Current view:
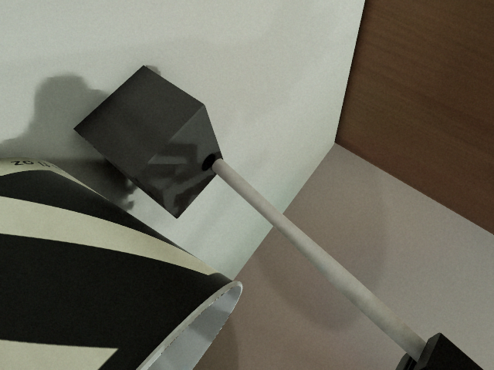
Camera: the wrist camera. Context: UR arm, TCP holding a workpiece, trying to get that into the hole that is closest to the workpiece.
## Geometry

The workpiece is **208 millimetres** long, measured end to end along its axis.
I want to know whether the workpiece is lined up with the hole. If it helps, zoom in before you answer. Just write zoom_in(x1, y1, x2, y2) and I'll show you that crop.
zoom_in(180, 120, 280, 220)
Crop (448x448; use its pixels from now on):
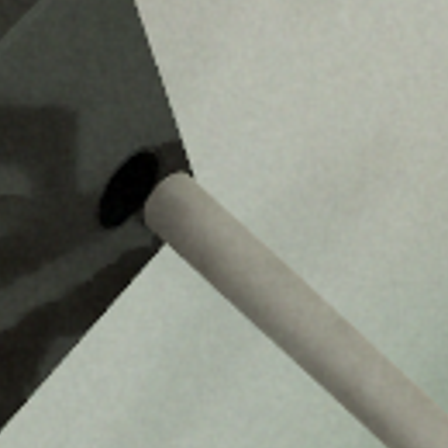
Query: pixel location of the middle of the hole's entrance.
(127, 190)
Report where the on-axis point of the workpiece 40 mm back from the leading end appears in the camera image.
(410, 425)
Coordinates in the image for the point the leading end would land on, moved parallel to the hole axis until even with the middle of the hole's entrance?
(136, 177)
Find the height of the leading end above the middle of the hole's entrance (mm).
5 mm
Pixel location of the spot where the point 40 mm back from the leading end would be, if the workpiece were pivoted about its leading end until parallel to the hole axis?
(446, 399)
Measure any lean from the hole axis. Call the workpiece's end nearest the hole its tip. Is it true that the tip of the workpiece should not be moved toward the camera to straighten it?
No
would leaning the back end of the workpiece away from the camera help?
yes
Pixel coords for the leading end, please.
(167, 199)
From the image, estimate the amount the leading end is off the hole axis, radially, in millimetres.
2 mm
